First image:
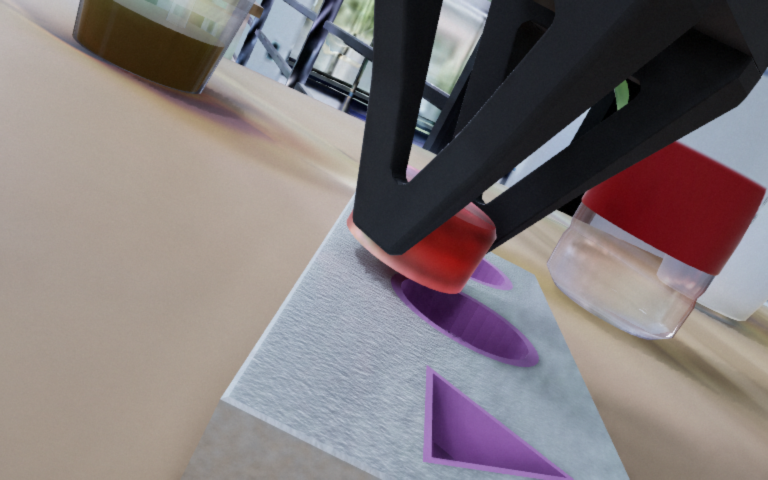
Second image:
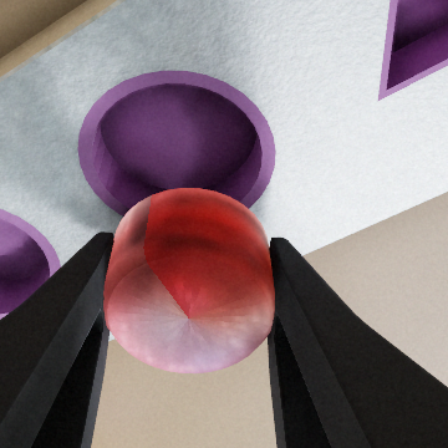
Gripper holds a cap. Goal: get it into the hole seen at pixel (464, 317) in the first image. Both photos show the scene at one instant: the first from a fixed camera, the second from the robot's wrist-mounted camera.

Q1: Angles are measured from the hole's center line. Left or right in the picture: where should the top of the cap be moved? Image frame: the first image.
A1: Left
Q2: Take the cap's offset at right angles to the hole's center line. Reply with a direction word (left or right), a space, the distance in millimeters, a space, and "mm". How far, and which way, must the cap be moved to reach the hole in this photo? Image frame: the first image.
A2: right 20 mm
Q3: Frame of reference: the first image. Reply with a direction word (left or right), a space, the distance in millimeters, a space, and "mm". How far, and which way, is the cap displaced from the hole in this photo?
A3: left 20 mm
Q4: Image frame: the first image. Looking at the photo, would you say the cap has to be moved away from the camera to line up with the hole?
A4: No
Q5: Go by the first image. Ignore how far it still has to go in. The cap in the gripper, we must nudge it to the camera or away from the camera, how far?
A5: To the camera, 6 mm.
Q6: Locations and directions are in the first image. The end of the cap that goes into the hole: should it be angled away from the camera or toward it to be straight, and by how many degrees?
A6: Toward the camera, 2°
